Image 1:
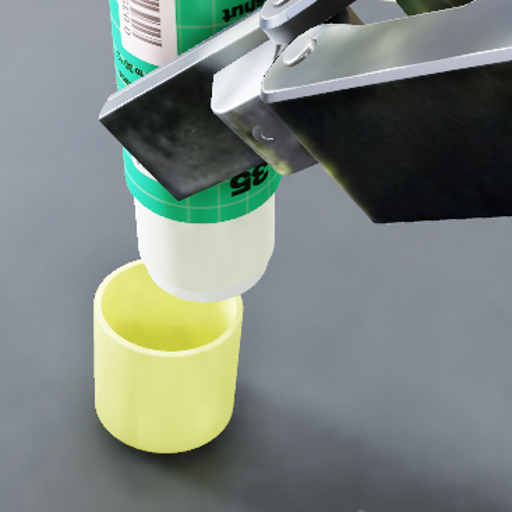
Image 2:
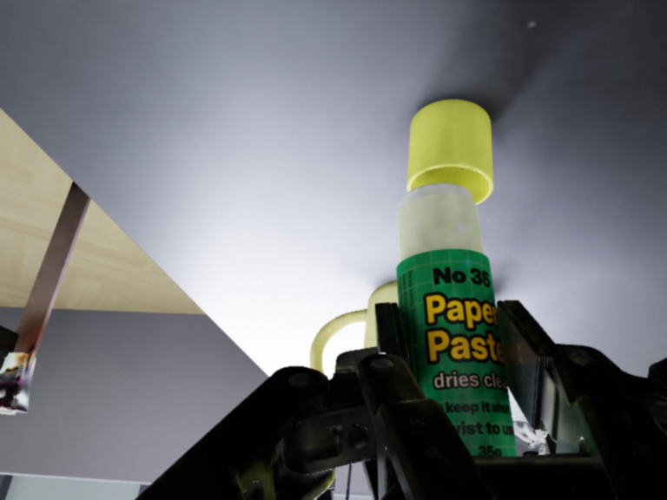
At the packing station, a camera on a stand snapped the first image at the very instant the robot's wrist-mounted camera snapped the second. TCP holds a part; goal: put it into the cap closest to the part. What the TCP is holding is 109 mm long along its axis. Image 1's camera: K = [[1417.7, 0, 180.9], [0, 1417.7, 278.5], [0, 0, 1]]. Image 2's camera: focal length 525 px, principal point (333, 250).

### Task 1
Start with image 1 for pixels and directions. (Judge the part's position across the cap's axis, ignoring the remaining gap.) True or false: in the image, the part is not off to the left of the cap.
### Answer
True

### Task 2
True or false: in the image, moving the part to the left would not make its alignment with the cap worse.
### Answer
True

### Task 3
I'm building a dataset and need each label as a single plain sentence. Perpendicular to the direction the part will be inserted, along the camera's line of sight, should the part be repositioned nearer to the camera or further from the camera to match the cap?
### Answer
It should be repositioned nearer to the camera.

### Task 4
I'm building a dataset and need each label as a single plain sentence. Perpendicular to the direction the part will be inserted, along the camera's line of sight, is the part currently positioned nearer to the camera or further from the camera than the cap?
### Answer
It is positioned further from the camera.

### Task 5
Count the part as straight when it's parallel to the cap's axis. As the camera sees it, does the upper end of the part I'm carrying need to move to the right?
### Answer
Yes

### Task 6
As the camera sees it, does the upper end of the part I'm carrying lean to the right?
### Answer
No

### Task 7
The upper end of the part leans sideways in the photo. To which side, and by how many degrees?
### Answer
Left, 4°

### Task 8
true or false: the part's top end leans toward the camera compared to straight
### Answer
true
